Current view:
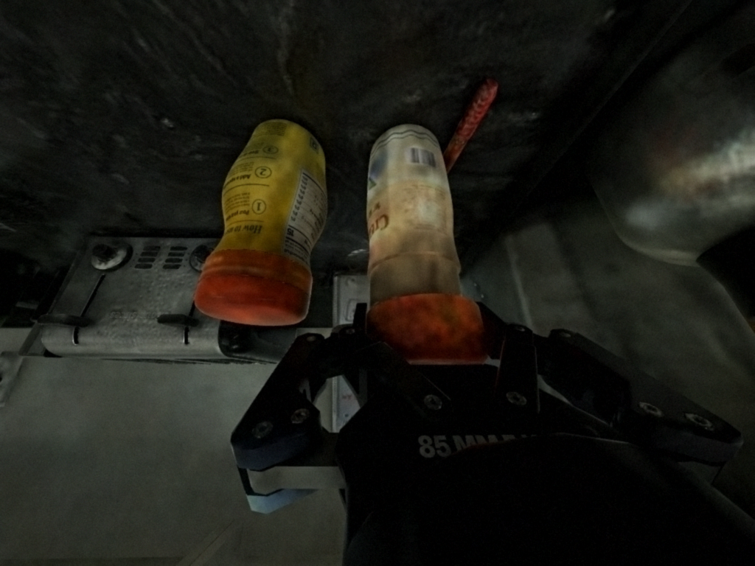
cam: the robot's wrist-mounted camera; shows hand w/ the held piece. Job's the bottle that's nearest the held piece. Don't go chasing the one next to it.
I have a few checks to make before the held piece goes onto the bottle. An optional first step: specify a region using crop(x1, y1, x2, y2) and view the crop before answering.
crop(280, 180, 520, 420)
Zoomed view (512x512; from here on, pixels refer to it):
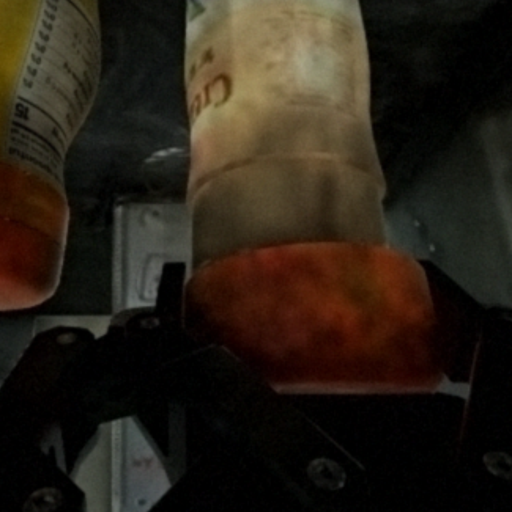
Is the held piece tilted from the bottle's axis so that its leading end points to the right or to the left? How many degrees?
2° left
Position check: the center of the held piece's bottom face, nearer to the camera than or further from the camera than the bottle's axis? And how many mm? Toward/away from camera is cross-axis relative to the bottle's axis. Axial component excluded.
14.1 mm nearer
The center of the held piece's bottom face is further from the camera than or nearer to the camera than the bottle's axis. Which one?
nearer
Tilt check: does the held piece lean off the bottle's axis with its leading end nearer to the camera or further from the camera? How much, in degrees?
5° further
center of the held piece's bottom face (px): (299, 292)
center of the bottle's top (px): (288, 276)
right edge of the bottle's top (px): (390, 270)
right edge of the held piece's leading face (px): (422, 283)
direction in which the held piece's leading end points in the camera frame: [-0.01, -0.88, 0.48]
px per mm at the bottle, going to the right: 2.8
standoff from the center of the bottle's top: 9.6 mm
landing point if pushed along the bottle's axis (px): (297, 263)
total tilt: 6°
